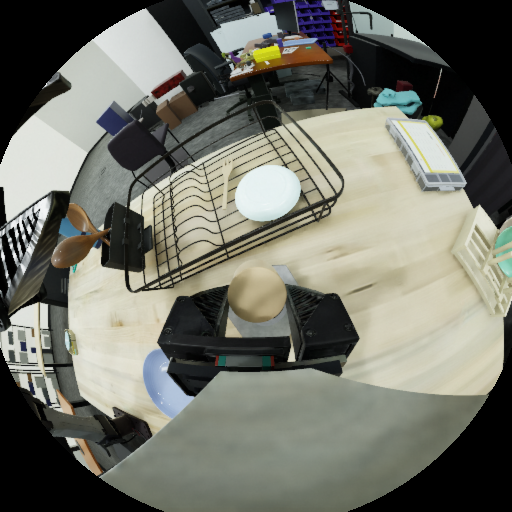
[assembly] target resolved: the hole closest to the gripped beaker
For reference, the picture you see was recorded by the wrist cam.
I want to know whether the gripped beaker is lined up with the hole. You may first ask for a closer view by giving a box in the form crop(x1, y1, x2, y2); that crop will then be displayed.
crop(200, 170, 350, 320)
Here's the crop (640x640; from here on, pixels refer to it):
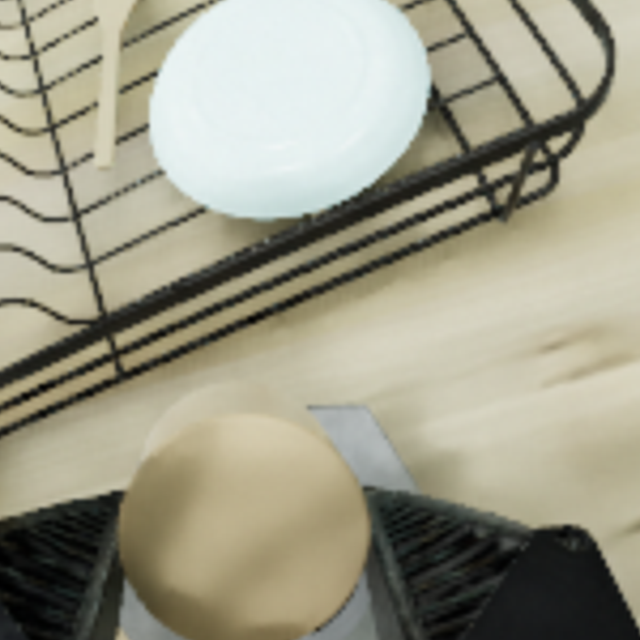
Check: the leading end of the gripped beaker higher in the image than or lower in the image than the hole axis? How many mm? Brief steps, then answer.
Leading end at [237, 478], hole at [279, 574]
Gap along the axis ≈ 13.8 mm
Pushed straight in, it lands at [237, 473]
Its miss has a component of 101.6 px up in the image
Scale that way ≈ 3.12 px/mm
Offset = 101.6 / 3.12 = 32.6 mm
Answer: Higher, 32.6 mm
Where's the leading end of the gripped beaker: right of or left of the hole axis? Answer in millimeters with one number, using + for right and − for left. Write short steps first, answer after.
Leading end at [237, 478], hole at [279, 574]
Gap along the axis ≈ 13.8 mm
Pushed straight in, it lands at [237, 473]
Its miss has a component of 42.5 px left
Scale that way ≈ 3.18 px/mm
Offset = 42.5 / 3.18 = 13.4 mm
Answer: -13.4
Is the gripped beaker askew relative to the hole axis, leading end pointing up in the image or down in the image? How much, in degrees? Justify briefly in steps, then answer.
Leading end at [237, 478]
50 mm back along its center line: [243, 530]
If it were straight, that would be at [241, 499]
The difference has a component of 31.0 px down in the image
At about 4.21 px/mm, that's 31.0 / 4.21 = 7.4 mm
Its rear end leans asin(7.4 / 50) = 9° that way, so its leading end points up in the image
Answer: Up, 9 degrees
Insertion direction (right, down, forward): [-0.02, 0.04, 1.00]
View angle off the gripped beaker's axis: 14 degrees
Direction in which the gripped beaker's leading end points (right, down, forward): [-0.03, -0.11, 0.99]
